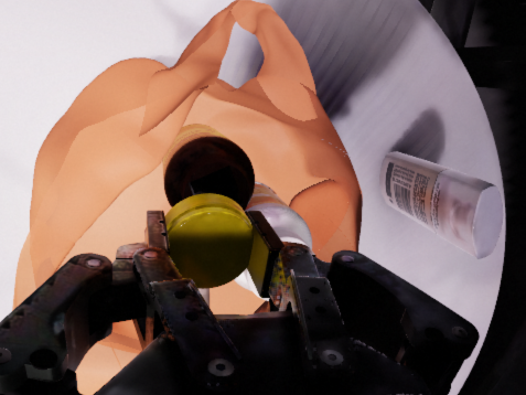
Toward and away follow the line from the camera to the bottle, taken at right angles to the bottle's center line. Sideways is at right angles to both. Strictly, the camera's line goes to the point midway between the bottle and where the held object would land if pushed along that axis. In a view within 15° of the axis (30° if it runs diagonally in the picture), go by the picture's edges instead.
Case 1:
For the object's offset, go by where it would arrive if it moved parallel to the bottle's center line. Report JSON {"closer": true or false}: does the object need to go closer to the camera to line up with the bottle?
{"closer": true}
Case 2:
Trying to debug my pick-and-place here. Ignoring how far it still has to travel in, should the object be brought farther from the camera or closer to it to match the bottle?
Closer
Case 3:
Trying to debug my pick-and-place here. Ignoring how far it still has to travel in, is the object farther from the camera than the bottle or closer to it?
Farther
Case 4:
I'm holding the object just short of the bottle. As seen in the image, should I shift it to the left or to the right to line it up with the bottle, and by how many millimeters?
To the right, 12.1 mm
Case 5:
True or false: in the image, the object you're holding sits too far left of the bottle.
True
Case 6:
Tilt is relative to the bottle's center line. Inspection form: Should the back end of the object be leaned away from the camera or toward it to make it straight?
The back end should be leaned 12° toward the camera.
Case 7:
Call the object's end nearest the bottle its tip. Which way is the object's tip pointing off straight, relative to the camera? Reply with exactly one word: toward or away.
toward
